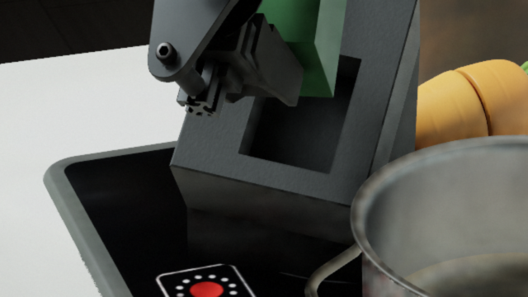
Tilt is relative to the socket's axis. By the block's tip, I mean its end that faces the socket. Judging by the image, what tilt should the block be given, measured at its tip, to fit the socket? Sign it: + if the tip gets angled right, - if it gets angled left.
-4.9°
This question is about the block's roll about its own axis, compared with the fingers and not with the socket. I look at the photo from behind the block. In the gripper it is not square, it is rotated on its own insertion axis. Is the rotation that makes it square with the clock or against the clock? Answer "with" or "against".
with
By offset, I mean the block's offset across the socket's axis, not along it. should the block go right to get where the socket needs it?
no
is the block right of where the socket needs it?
yes
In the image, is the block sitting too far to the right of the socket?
Yes
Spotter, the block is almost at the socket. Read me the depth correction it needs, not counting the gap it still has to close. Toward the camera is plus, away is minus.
+10 mm
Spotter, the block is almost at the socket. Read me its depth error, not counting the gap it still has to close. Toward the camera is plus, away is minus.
-10 mm
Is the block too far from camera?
Yes
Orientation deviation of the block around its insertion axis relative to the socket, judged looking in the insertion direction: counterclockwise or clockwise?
counterclockwise
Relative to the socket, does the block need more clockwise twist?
Yes.
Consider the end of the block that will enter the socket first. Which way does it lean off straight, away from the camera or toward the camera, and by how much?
Toward the camera, 2.5°
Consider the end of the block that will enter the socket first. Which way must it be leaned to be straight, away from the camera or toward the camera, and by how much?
Away from the camera, 2.5°
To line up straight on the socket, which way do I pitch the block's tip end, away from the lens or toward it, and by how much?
Away from the lens, 2.5°
